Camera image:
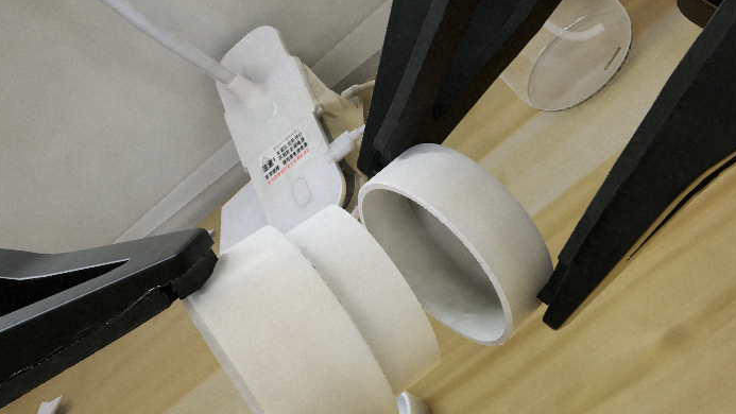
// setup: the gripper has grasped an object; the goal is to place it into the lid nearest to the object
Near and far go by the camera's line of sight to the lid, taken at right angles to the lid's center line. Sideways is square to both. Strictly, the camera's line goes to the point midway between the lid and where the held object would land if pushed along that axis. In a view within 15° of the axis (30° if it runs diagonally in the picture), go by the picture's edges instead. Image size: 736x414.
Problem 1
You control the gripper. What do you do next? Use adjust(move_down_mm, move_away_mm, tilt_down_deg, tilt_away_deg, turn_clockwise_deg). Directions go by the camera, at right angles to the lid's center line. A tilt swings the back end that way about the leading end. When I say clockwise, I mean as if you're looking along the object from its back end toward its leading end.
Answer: adjust(3.1, 2.6, 7, -6, 0)
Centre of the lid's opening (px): (430, 266)
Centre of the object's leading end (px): (381, 285)
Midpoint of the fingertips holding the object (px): (271, 375)
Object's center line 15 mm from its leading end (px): (295, 346)
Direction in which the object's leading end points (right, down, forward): [0.75, -0.49, 0.43]
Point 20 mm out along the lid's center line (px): (336, 356)
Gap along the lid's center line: 9 mm
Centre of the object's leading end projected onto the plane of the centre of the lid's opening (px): (421, 248)
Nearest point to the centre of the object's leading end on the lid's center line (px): (391, 304)
